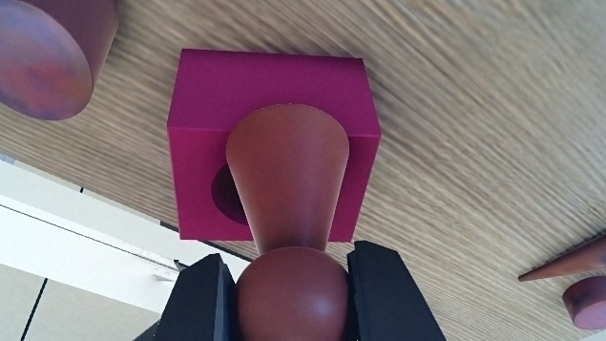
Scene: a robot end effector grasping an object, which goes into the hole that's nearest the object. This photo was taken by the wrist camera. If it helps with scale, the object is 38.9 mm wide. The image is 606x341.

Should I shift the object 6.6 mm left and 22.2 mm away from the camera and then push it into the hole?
Yes. It's already straight, so go ahead.
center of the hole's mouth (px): [269, 192]
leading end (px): [287, 150]
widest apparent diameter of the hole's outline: 116 px
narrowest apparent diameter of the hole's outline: 77 px
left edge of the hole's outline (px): [211, 194]
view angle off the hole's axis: 48 degrees
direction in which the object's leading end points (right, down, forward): [-0.05, -0.71, 0.71]
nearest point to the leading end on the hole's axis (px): [269, 197]
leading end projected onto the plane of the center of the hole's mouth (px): [287, 146]
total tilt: 1 degree
